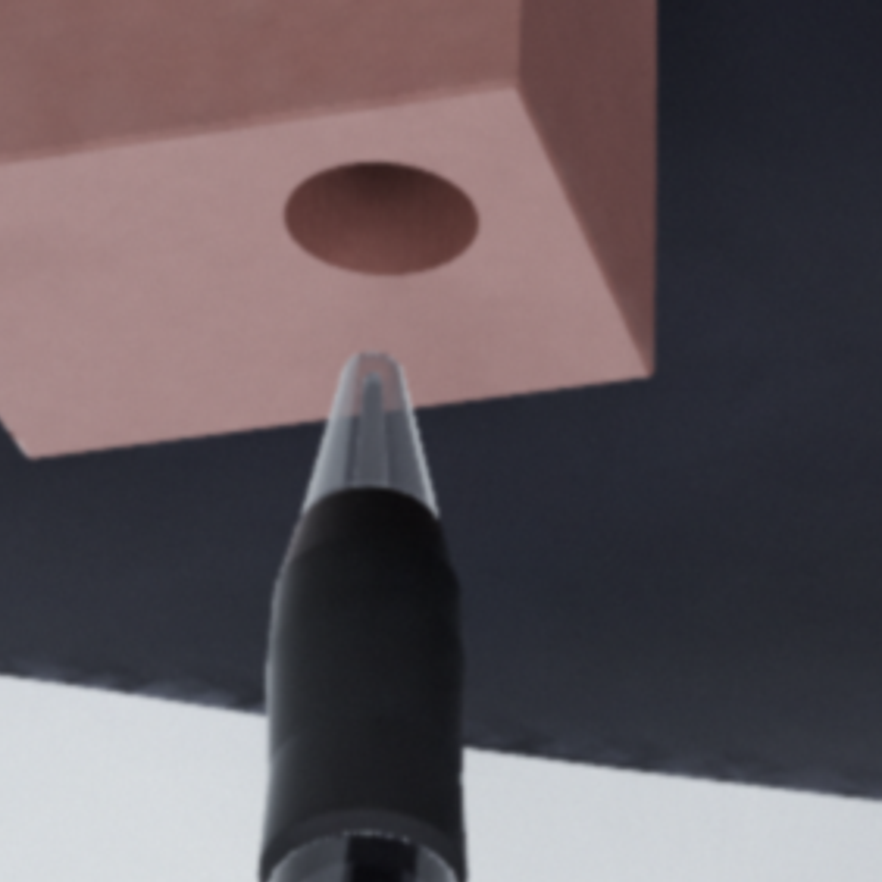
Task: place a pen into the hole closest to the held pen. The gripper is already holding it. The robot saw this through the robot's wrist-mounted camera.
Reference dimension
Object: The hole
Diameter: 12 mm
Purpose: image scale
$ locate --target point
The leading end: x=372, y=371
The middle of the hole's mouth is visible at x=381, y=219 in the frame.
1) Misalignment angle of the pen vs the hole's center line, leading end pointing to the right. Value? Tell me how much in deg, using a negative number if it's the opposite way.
-1

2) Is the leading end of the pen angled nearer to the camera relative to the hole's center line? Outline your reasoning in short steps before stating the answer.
If it were straight, the pen would be seen about 57° from end-on
It's seen about 42° from end-on
Its tail end leans 57 - 42 = 15° nearer to the camera, so its leading end points further from the camera
So: no

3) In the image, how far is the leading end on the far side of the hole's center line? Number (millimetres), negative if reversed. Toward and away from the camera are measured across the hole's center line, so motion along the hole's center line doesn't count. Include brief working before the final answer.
Leading end at x=372, y=371, hole at x=381, y=219
Gap along the axis ≈ 14.6 mm
Pushed straight in, it lands at x=384, y=168
Its miss has a component of 51.1 px nearer to the camera
Scale that way ≈ 9.59 px/mm
Offset = 51.1 / 9.59 = 5.3 mm
So: -5.3

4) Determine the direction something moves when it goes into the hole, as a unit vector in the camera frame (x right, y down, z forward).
[0.00, -0.84, 0.54]

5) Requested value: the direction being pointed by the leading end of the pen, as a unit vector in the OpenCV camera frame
[-0.05, -0.68, 0.73]

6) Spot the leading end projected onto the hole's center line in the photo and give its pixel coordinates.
x=370, y=419
